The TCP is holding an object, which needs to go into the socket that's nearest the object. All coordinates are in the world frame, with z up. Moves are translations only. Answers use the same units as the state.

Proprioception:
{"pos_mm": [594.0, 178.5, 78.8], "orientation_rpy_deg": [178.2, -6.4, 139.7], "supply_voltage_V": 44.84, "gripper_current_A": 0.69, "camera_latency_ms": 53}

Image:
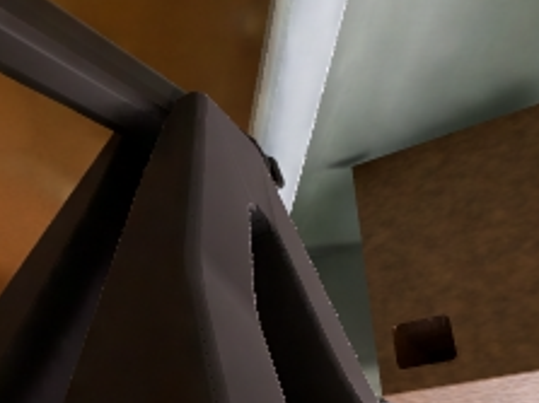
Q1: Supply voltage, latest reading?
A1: 44.84 V

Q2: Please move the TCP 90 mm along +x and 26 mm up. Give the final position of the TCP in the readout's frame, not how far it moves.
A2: [684.0, 178.5, 104.8]
